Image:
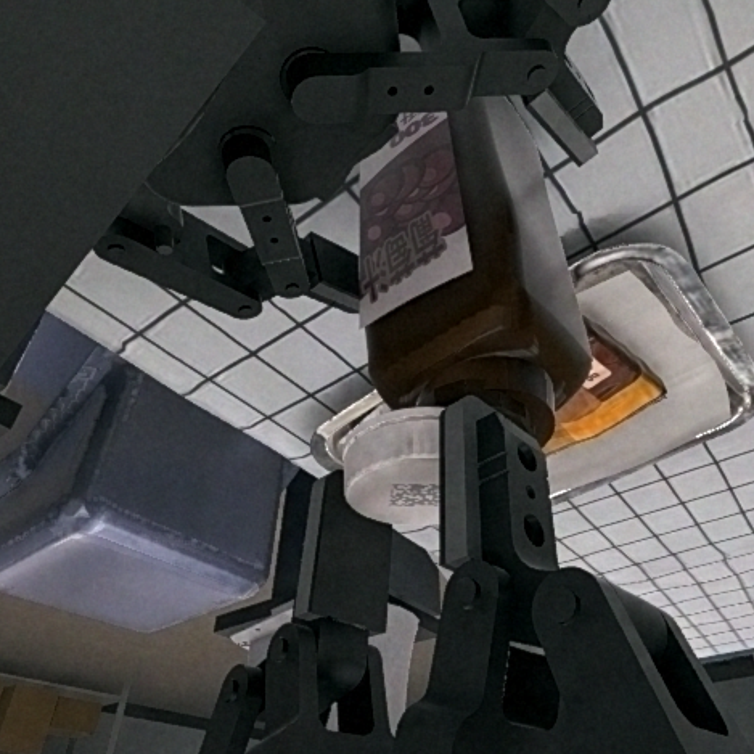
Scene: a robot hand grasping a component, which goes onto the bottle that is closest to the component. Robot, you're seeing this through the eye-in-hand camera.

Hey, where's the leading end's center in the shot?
(422, 449)
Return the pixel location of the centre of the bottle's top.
(474, 443)
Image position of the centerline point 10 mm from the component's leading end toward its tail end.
(424, 485)
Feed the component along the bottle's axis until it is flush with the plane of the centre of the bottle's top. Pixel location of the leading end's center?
(421, 417)
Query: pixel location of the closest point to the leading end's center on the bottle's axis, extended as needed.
(476, 474)
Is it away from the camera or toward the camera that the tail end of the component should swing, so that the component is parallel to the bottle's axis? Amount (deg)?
toward, 6.1°
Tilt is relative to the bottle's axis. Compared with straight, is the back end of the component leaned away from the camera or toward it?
Away from the camera
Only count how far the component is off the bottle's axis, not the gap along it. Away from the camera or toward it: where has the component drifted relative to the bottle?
Toward it
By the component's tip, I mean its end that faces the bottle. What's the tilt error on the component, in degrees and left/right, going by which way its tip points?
1.6° left
